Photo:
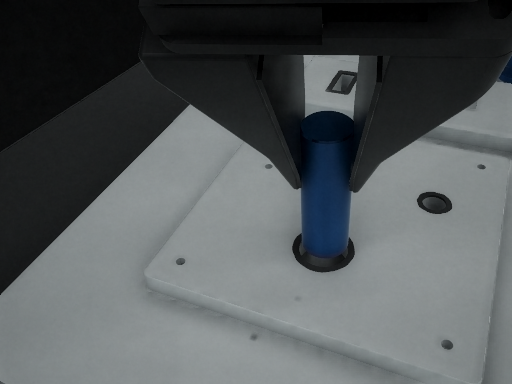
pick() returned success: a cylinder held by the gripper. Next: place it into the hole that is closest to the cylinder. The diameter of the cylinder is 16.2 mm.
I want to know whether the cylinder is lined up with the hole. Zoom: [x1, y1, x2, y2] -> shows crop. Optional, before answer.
[230, 90, 430, 290]
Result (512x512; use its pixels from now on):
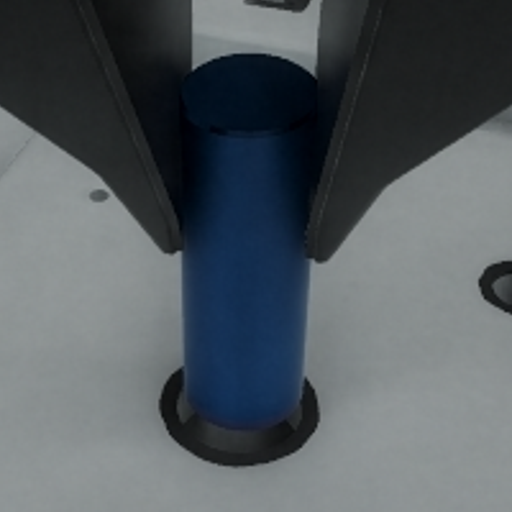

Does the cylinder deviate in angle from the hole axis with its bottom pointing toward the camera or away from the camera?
away

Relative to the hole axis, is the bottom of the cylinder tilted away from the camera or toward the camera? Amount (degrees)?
3 degrees away
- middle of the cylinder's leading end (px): [242, 388]
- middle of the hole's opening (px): [239, 406]
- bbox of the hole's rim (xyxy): [177, 362, 301, 453]
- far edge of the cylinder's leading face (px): [244, 345]
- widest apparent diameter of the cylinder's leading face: 119 px
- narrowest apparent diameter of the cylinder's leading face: 88 px
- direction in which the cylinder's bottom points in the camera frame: [0.08, 0.73, 0.68]
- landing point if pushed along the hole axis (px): [242, 401]
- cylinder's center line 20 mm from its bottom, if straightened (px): [247, 278]
